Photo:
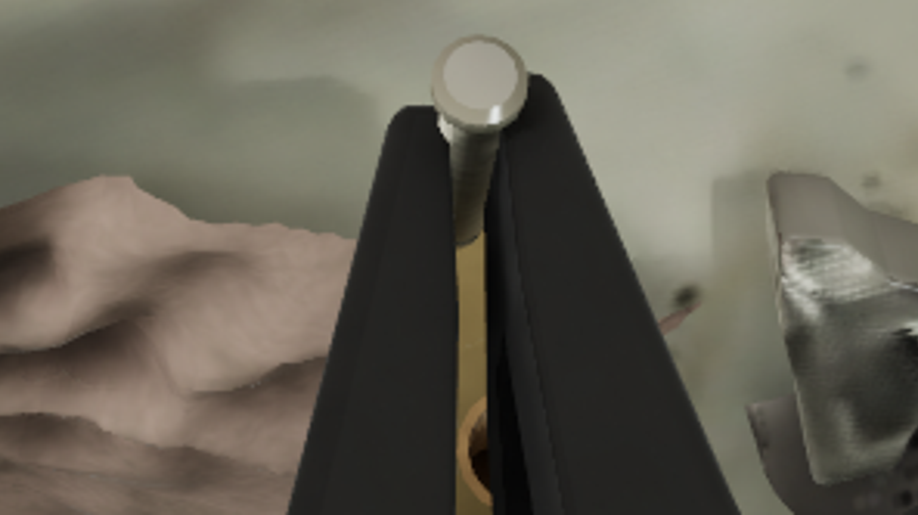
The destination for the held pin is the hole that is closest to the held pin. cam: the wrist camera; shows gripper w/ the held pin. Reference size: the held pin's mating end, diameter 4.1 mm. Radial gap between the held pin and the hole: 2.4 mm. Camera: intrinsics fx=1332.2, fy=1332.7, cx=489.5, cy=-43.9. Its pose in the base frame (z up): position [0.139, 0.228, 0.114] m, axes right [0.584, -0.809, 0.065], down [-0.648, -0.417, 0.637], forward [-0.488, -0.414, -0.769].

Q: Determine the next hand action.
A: Swing the held pin's rear end 5.5° away from the camera, pivoting on its leading end. Move the held pin 9.5 mm right and 8.3 mm towards the camera. Then push it straight in.
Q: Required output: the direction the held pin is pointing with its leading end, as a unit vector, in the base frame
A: [-0.77, -0.50, -0.38]
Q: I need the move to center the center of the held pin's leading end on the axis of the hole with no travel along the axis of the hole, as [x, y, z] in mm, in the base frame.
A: [0.9, -7.3, 10.3]
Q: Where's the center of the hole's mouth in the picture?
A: (519, 449)
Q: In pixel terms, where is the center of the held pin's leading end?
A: (456, 226)
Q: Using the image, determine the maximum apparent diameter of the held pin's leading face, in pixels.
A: 53 px
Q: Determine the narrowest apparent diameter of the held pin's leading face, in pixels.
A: 51 px
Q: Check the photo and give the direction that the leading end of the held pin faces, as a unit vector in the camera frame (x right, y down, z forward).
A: [-0.07, 0.47, 0.88]
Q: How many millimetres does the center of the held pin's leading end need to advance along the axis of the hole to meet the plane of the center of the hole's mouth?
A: Unclear when looking along the axis: about 15 to 28 mm. A side view would help.
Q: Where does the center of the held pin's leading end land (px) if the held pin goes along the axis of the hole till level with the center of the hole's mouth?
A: (440, 328)
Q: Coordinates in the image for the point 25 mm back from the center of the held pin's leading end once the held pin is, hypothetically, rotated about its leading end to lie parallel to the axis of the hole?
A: (480, 68)
